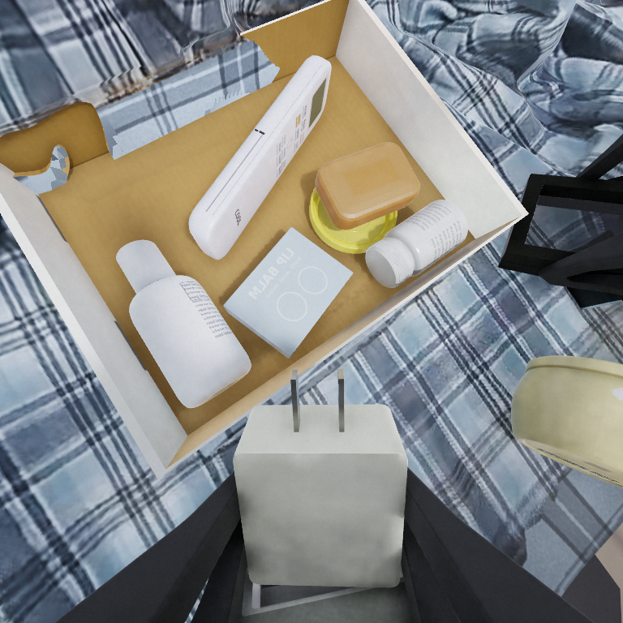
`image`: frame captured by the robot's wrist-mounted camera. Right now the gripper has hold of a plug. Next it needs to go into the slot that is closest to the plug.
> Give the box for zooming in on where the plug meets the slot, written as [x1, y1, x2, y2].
[170, 273, 520, 623]
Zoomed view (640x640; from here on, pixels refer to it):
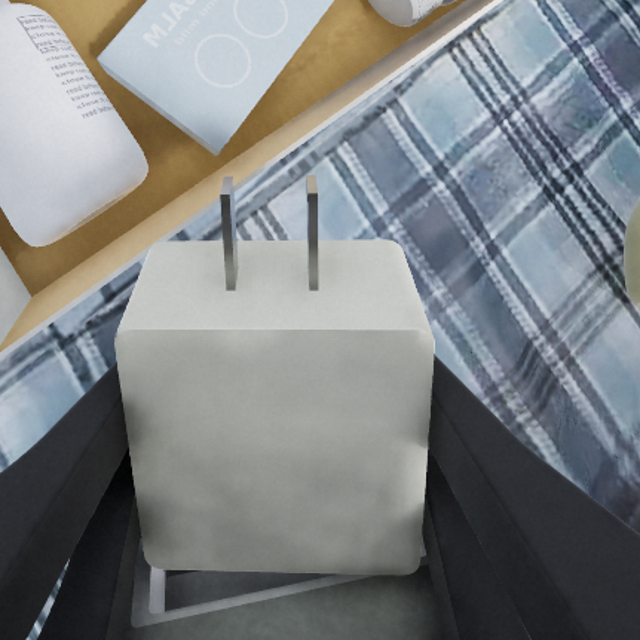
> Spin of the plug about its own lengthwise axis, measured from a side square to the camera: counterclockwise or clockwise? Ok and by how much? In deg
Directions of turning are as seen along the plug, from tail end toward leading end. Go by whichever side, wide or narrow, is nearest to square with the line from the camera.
2.5° clockwise
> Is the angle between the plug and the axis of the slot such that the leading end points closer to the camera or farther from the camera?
farther
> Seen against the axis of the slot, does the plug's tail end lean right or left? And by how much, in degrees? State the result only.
1.1° right
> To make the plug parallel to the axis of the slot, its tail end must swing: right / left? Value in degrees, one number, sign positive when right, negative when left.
-1.1
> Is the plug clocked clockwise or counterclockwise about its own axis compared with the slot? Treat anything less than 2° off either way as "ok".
clockwise
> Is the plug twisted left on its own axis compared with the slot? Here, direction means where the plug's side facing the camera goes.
yes
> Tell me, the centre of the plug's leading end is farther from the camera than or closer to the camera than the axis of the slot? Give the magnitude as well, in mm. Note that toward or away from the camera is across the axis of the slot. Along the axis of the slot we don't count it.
0 mm
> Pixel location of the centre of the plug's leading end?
(281, 505)
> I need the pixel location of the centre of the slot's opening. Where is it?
(282, 514)
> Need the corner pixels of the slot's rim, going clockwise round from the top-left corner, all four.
(155, 481), (382, 440), (433, 553), (148, 615)
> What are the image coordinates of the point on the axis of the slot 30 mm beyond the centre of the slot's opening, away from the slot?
(273, 367)
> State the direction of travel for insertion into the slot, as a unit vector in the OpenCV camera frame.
[0.06, 0.99, 0.14]
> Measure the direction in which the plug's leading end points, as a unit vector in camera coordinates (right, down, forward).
[0.04, 0.96, 0.28]
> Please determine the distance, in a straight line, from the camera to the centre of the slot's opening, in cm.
12.8 cm
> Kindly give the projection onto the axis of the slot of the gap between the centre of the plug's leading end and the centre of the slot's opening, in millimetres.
2
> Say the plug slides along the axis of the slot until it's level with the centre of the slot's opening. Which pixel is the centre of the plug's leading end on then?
(281, 516)
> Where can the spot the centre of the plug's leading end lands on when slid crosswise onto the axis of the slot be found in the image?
(282, 504)
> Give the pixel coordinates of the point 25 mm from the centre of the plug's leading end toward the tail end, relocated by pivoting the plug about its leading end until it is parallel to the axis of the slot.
(273, 382)
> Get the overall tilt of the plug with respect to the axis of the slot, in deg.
8.1
